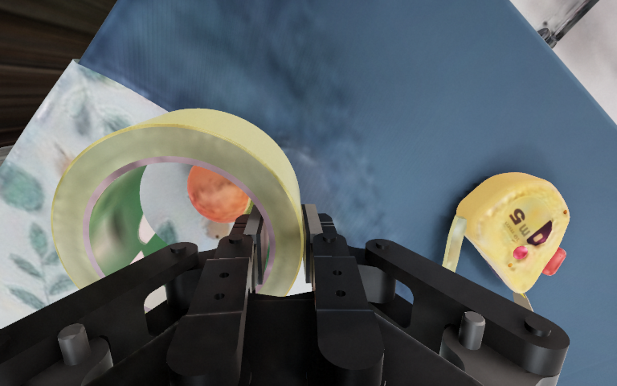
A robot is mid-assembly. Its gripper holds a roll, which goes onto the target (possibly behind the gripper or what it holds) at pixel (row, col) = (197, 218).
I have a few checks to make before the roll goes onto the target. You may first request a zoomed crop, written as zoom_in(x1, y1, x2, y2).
zoom_in(100, 70, 350, 320)
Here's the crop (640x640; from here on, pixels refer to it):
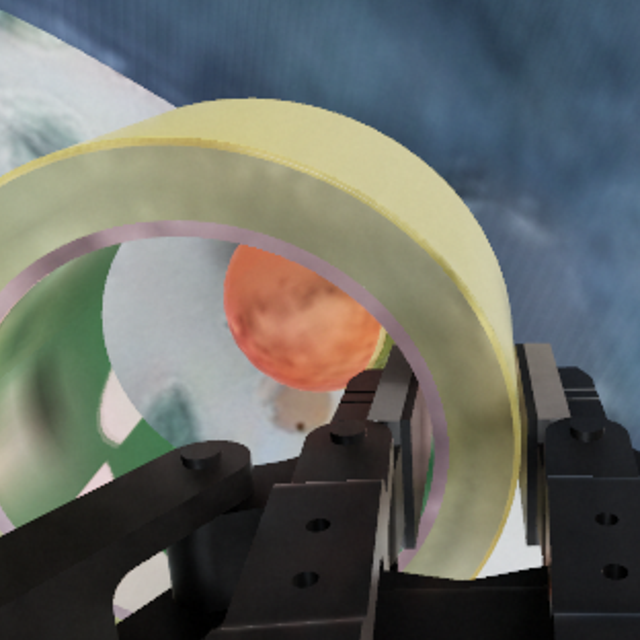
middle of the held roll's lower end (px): [277, 340]
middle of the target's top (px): [303, 326]
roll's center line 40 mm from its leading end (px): [223, 430]
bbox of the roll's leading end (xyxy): [30, 98, 512, 535]
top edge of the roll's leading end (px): [248, 97]
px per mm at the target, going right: 4.4
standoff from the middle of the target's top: 10 mm
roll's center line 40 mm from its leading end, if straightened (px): [220, 416]
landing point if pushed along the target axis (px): [287, 326]
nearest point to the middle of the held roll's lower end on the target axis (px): [293, 340]

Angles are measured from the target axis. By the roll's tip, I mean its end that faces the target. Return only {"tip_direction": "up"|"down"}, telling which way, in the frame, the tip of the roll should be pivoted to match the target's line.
{"tip_direction": "down"}

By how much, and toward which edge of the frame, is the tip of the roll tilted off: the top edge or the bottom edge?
4° toward the top edge

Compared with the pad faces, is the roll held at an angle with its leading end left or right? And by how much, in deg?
0 deg

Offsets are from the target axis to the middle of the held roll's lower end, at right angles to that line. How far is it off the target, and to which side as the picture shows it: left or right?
4 mm to the left

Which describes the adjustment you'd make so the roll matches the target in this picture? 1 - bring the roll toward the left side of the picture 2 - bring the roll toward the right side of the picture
2
